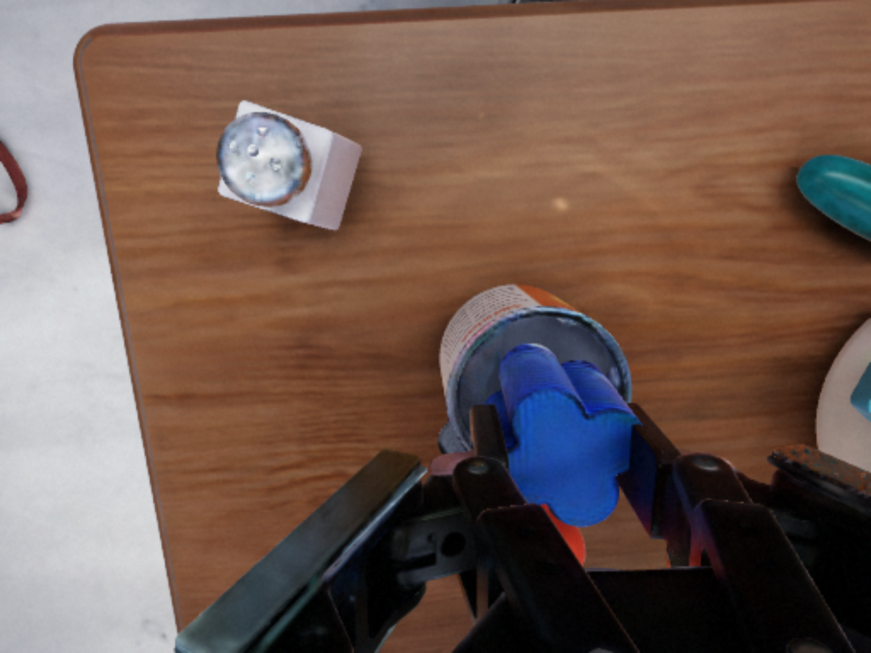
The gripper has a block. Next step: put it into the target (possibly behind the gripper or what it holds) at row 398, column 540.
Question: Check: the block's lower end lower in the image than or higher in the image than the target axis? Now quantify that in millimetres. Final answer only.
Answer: 0 mm
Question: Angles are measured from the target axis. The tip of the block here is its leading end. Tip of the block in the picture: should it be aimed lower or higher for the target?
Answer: lower
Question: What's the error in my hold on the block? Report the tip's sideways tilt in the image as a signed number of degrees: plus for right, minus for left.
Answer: 4°
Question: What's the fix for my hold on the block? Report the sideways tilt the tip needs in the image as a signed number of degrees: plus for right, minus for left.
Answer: -4°
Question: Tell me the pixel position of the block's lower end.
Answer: [542, 401]
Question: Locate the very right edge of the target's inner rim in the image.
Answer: [622, 397]
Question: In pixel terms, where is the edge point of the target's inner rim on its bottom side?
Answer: [536, 475]
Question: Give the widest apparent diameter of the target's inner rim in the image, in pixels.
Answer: 167
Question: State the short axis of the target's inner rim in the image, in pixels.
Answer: 155
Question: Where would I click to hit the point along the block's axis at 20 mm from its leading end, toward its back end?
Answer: [553, 427]
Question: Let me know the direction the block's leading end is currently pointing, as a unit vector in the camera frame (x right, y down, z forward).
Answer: [0.02, -0.27, 0.96]
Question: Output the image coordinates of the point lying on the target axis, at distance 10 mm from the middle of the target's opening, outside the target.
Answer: [546, 408]
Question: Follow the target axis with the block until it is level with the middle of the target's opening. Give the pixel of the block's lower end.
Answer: [539, 397]
